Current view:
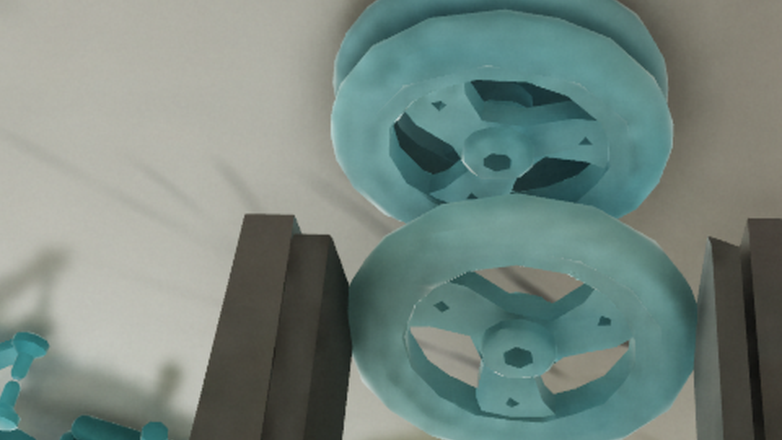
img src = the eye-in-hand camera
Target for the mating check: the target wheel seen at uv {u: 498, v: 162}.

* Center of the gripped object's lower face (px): [520, 314]
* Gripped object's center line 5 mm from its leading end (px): [518, 357]
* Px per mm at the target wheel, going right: 11.3
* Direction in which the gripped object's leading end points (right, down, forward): [0.12, -0.65, 0.75]
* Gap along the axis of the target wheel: 11.2 mm
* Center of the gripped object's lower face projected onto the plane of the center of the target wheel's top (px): [524, 211]

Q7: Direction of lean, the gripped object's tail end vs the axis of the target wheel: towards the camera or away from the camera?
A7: Towards

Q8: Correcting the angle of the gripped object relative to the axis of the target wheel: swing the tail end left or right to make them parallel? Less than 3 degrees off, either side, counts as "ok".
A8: ok

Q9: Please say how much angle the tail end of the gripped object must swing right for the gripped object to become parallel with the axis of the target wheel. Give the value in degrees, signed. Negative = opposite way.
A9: 1

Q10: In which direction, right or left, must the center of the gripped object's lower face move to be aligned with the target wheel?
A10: Left

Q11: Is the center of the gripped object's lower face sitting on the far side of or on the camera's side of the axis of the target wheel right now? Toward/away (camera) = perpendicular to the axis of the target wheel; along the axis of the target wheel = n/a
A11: Far side

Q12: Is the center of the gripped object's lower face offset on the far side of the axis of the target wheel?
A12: Yes
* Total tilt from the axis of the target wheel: 13 degrees
